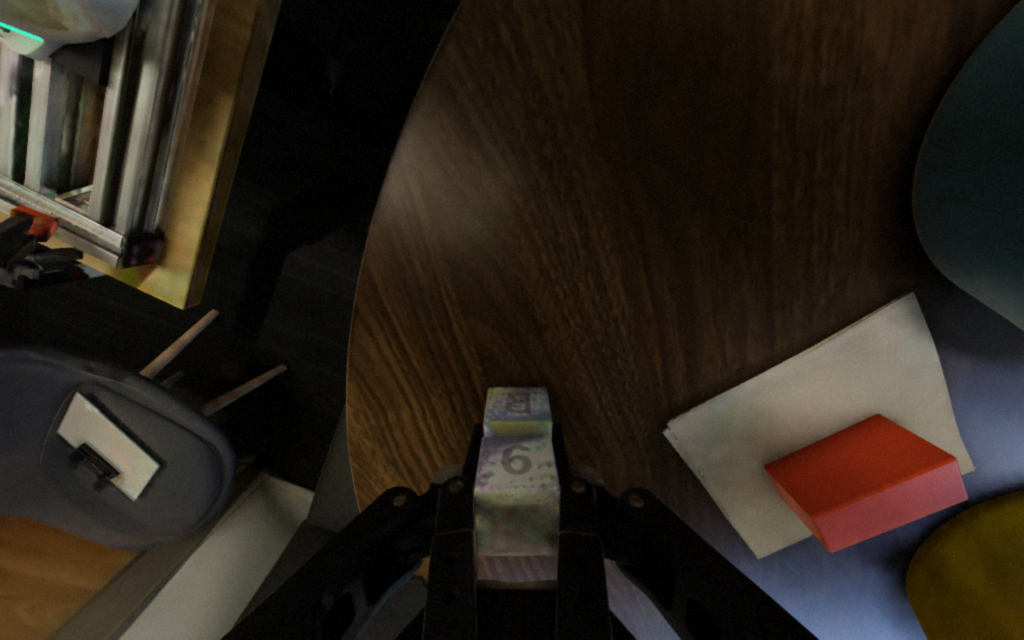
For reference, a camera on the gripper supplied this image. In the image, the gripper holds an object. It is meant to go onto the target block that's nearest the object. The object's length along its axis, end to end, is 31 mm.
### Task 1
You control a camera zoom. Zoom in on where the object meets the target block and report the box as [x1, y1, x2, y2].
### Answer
[430, 360, 640, 570]
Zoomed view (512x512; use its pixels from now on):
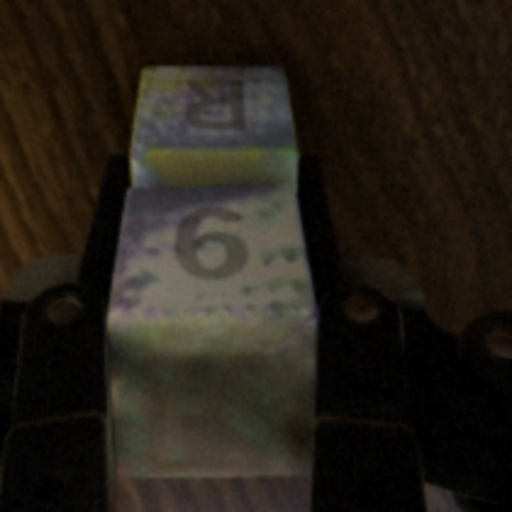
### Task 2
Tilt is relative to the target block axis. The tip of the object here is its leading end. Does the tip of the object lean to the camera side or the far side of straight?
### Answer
It leans to the far side, by 4°.
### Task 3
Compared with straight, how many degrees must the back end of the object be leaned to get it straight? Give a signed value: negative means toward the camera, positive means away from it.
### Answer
+4°
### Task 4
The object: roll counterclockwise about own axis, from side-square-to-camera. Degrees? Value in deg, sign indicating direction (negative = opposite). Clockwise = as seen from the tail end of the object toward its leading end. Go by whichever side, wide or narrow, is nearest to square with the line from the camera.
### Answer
+1
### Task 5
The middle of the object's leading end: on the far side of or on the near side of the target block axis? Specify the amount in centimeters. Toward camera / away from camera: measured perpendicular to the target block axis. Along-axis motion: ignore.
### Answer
far side, 0.60 cm
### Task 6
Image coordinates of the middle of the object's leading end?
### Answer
[212, 254]
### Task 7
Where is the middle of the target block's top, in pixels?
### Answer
[214, 220]
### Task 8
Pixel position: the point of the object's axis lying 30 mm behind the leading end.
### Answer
[213, 398]
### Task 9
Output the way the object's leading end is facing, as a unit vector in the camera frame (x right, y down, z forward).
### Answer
[0.01, -0.27, 0.96]
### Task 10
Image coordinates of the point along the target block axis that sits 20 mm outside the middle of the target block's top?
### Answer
[216, 312]
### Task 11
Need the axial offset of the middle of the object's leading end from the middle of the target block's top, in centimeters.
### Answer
0.15 cm
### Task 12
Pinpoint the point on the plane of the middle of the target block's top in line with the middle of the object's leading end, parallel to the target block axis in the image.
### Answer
[212, 247]
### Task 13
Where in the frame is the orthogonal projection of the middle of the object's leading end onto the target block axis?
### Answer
[214, 227]
